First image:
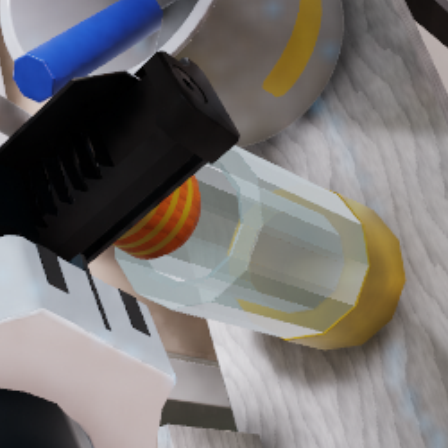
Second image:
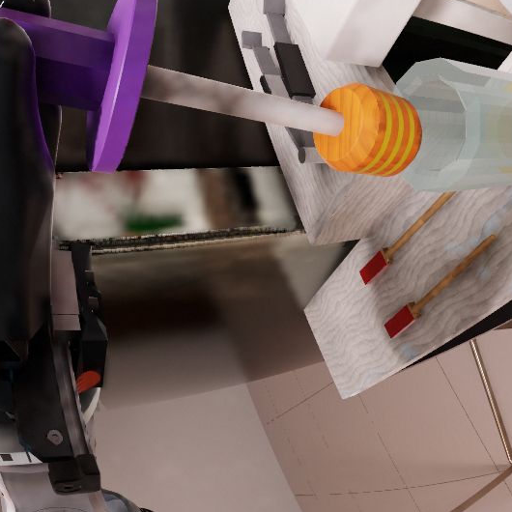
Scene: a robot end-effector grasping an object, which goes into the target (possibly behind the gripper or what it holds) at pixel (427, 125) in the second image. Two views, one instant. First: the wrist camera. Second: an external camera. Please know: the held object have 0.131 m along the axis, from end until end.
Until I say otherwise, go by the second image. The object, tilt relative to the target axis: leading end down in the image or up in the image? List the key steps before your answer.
Leading end at (396, 138)
50 mm back along its center line: (263, 107)
If it were straight, that would be at (249, 136)
The difference has a component of 29.1 px up in the image
At about 3.97 px/mm, that's 29.1 / 3.97 = 7.3 mm
Its back end leans asin(7.3 / 50) = 8° that way, so its leading end points down in the image
Answer: down

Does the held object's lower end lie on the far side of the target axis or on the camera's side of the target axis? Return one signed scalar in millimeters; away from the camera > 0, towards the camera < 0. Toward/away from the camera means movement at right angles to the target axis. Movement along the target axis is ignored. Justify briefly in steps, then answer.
The second image: leading end at (396, 138), target at (427, 125)
The first image: leading end at (166, 216), target at (183, 219)
Let g be the gap along the axis, d the offset away from the second image's camera, and s the offset downward in the second image
s ≈ 4.6 mm
In the second image it looks 9.8 mm out along the axis: 0.71 g + 0.7 d - 0.02 s = 9.8
In the first image it looks 0.7 mm across the axis (down is positive): 1.0 d + 0.07 s = 0.7
Solving: g = 13.6 mm, d = 0.4 mm
Answer: +0.4

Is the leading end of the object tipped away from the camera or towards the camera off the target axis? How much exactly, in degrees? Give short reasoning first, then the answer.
If it were straight, the object would be seen about 50° from end-on
It's seen about 42° from end-on
Its back end leans 50 - 42 = 8° towards the camera, so its leading end points away from the camera
Answer: 8° away
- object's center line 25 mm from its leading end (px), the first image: (103, 176)
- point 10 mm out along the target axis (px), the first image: (161, 211)
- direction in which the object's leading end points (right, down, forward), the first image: [0.68, 0.45, 0.58]
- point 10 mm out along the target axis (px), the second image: (405, 124)
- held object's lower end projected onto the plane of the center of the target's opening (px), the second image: (426, 138)
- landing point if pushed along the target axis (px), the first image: (196, 226)

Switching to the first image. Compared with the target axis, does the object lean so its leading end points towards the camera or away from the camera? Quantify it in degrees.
8° towards

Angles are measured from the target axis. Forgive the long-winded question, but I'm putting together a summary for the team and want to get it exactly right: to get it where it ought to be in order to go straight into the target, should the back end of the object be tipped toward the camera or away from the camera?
Toward
